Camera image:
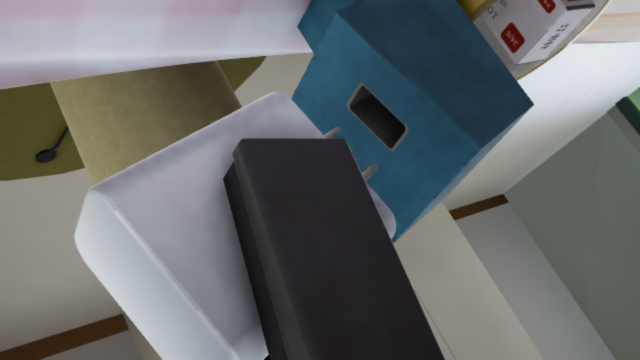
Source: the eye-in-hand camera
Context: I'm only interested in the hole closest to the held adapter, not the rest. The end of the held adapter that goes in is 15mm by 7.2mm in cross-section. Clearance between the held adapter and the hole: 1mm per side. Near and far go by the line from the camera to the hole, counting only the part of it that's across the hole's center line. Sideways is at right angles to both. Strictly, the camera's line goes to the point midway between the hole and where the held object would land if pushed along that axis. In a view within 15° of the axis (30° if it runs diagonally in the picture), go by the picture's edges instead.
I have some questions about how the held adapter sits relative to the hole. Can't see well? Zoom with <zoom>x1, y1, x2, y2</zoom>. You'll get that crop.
<zoom>150, 0, 470, 320</zoom>
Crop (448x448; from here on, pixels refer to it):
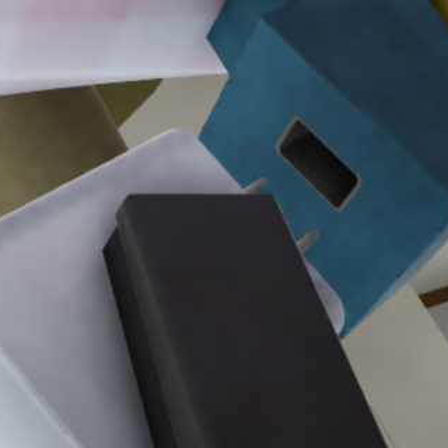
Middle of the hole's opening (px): (317, 164)
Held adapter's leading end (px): (284, 214)
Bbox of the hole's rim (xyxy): [277, 118, 360, 209]
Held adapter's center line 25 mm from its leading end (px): (193, 276)
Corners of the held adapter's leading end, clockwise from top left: (264, 173), (322, 232), (304, 254), (249, 197)
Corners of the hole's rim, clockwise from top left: (297, 118), (360, 179), (337, 209), (277, 150)
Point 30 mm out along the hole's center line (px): (218, 224)
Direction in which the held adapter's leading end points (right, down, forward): [0.62, -0.43, 0.66]
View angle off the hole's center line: 41°
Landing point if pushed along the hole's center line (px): (336, 180)
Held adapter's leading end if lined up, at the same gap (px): (264, 196)
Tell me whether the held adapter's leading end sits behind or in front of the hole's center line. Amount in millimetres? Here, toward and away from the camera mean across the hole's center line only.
In front, 1.9 mm
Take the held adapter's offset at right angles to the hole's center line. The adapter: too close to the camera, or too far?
Too close
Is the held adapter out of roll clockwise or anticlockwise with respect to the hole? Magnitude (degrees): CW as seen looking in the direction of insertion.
Clockwise, 1°
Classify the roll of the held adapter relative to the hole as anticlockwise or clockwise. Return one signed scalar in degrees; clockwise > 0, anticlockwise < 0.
+1
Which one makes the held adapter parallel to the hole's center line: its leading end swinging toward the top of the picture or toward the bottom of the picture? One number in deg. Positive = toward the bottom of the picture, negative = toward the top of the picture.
+1
